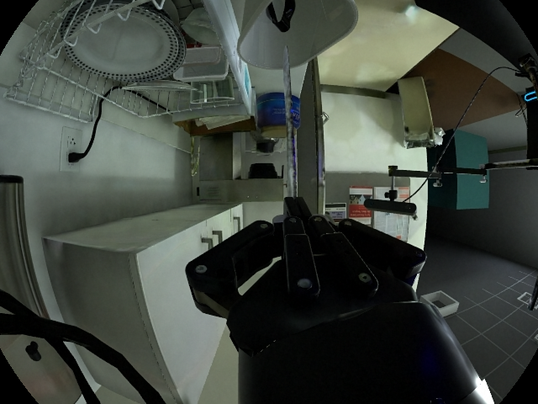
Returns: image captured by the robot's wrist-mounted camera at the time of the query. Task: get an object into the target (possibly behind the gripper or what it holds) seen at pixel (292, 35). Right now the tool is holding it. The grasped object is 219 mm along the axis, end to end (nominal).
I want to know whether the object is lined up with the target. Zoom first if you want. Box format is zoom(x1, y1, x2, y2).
zoom(160, 0, 400, 240)
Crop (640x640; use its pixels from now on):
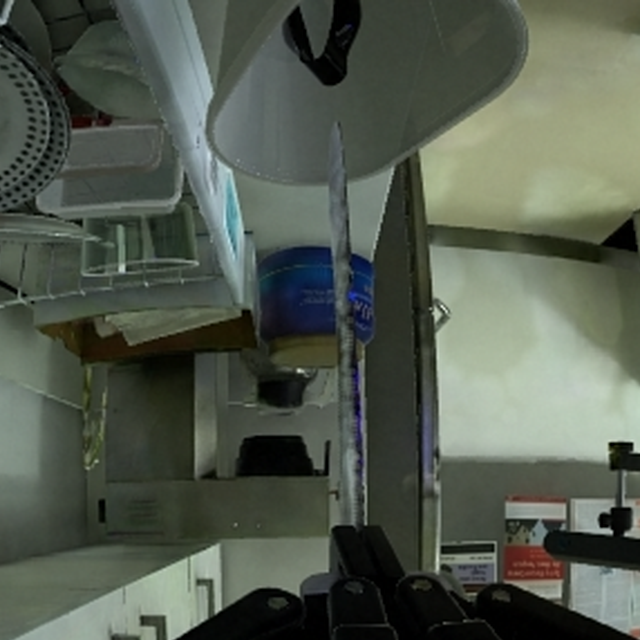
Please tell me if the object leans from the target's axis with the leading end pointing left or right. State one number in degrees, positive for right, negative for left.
-1
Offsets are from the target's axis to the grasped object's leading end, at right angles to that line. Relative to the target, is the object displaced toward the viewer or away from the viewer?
Away from the viewer
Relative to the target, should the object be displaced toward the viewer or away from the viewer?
Toward the viewer
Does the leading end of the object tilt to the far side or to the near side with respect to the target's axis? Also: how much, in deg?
Far side, 13°
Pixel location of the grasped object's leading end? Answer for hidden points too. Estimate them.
(334,124)
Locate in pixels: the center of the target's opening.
(352,95)
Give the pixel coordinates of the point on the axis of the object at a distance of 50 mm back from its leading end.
(340,197)
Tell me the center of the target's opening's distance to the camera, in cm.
26.4 cm
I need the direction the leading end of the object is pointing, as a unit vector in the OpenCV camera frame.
[0.00, -0.99, 0.16]
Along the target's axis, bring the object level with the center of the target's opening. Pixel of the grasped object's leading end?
(334,123)
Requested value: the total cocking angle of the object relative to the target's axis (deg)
13°
